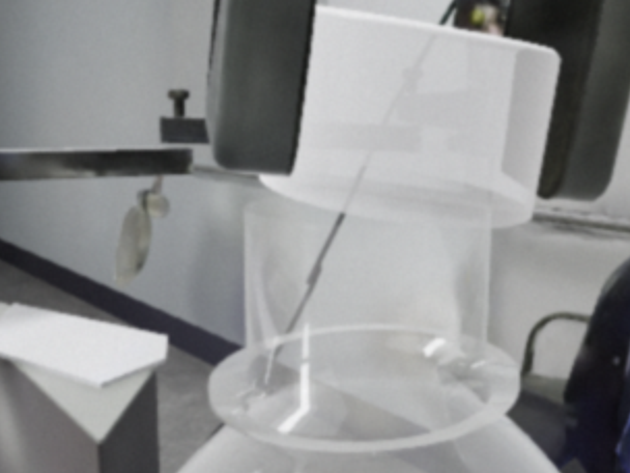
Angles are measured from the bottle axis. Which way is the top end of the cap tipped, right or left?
It's tipped right.
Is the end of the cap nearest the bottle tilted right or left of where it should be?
left
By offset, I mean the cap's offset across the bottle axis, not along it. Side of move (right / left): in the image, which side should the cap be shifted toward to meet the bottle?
Left
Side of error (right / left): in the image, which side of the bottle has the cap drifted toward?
Right
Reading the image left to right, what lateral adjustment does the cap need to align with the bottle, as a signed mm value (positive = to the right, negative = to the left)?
-3.1 mm
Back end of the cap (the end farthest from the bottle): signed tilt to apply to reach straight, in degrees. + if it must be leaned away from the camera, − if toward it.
4°
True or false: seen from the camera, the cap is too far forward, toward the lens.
False
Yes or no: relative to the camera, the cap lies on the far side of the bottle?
Yes
